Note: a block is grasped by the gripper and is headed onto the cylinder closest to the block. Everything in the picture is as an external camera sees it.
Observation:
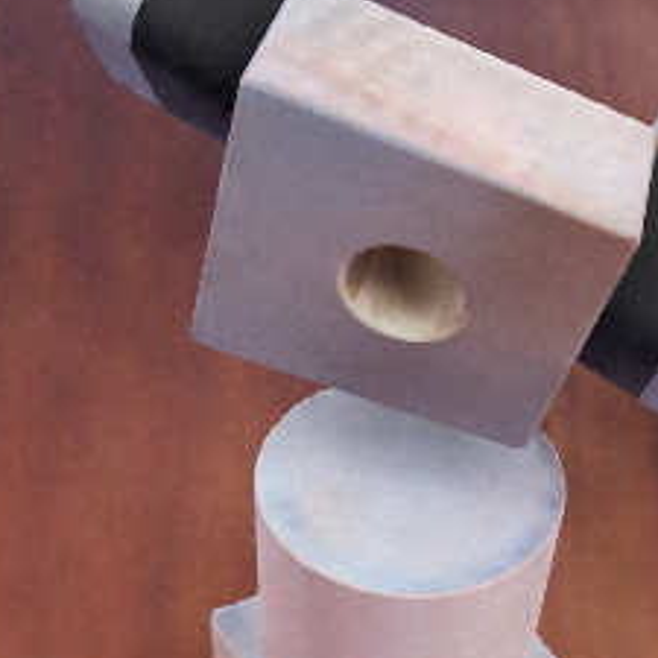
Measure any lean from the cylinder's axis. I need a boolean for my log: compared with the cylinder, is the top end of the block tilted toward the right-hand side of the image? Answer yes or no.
yes

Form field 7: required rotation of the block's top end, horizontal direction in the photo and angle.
Left, 10.8°

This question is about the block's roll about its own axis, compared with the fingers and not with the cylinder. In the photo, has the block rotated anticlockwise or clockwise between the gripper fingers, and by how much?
It has rotated 16.3° anticlockwise between the fingers.

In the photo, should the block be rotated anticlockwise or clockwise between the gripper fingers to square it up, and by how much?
It should be rotated 16.3° clockwise between the fingers.

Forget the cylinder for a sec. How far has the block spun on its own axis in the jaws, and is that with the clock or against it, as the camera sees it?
16.3 degrees against the clock

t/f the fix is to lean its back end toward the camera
false

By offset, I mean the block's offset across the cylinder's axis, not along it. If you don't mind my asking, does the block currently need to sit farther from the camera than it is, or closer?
closer

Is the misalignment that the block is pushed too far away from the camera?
Yes

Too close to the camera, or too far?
Too far.

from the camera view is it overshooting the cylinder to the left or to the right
to the left
